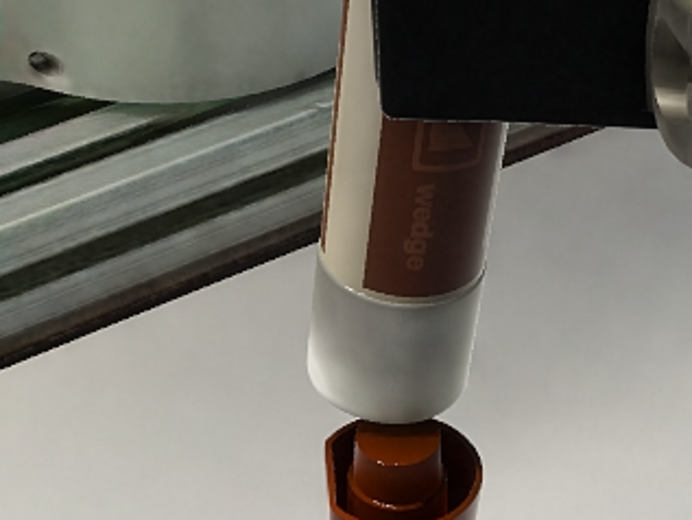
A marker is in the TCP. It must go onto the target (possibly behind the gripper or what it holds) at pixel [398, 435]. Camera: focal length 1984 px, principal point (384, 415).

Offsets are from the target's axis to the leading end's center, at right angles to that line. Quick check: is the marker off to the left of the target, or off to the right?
It's off to the left.
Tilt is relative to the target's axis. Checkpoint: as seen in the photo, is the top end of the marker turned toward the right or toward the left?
right
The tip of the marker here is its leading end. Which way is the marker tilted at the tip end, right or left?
Left
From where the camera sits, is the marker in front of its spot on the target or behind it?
behind
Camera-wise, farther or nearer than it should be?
Farther
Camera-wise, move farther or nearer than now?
Nearer
